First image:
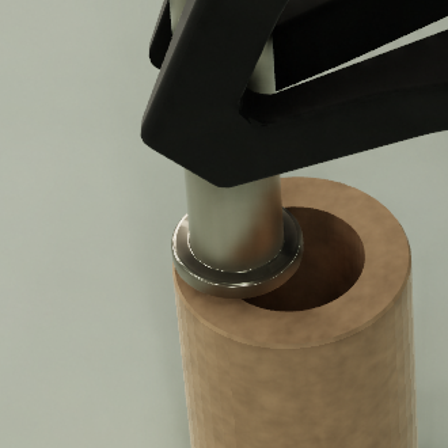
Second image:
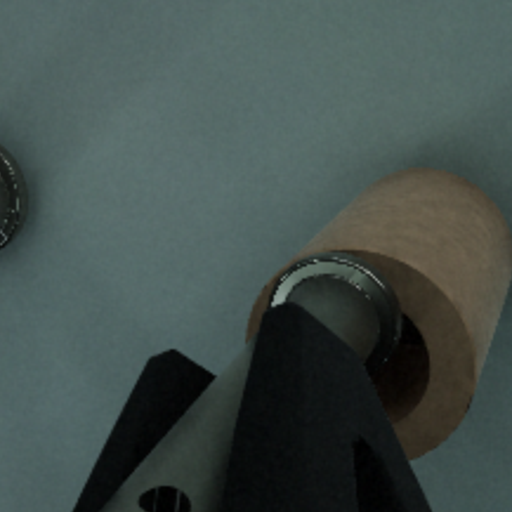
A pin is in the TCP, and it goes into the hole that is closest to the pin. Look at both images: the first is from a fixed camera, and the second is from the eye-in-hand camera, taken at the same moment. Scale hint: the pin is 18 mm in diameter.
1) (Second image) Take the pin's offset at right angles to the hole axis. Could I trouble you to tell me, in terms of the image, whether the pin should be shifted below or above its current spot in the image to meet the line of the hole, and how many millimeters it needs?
Below, 6.9 mm
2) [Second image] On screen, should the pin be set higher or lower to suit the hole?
lower
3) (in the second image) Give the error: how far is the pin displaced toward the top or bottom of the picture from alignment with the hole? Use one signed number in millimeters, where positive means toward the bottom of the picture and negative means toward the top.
-6.9 mm
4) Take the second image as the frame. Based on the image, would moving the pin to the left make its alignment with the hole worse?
Yes
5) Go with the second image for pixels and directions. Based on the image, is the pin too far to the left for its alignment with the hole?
Yes
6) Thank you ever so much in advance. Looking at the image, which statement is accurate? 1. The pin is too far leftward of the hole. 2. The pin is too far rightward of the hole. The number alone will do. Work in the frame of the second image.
1
